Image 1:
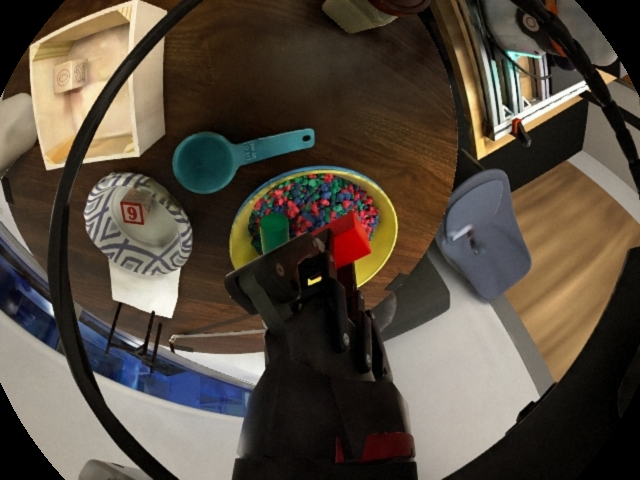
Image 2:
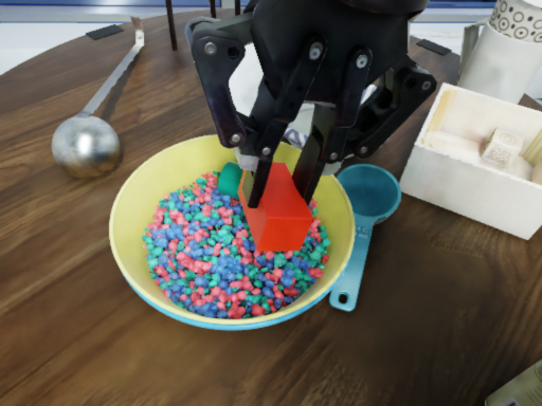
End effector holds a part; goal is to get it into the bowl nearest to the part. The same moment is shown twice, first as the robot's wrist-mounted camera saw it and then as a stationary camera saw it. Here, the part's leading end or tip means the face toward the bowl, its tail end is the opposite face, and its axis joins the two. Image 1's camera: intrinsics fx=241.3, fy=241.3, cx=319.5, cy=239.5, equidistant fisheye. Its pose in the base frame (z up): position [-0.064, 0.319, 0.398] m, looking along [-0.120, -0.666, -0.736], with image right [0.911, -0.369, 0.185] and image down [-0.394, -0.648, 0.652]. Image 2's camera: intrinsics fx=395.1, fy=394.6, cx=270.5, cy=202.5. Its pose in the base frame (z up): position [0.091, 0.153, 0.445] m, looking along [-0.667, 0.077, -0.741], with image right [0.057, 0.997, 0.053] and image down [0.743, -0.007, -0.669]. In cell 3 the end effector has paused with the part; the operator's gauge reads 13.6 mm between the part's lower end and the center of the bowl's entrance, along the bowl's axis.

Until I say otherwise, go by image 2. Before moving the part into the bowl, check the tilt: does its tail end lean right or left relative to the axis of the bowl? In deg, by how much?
12 degrees right
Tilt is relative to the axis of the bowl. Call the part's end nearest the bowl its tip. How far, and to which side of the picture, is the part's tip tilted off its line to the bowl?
12° to the left
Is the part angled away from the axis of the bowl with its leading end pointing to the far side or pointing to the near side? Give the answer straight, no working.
Near side
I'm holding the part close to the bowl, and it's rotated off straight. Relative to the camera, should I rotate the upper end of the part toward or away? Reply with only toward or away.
toward
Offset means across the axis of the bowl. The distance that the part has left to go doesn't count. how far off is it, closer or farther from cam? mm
closer, 19 mm
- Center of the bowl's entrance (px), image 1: (317, 250)
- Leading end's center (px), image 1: (331, 237)
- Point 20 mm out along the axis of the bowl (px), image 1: (321, 264)
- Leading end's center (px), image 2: (266, 220)
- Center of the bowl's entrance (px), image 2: (236, 211)
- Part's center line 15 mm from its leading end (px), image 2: (272, 203)
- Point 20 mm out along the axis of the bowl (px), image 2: (235, 192)
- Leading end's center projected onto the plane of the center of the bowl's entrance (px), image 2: (265, 232)
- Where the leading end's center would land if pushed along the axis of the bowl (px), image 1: (328, 228)
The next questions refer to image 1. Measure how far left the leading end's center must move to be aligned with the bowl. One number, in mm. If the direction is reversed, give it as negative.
+16
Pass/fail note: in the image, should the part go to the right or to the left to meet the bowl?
To the left
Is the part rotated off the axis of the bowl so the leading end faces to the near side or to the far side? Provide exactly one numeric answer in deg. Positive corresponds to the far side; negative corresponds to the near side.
+11
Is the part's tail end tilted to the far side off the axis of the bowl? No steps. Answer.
No
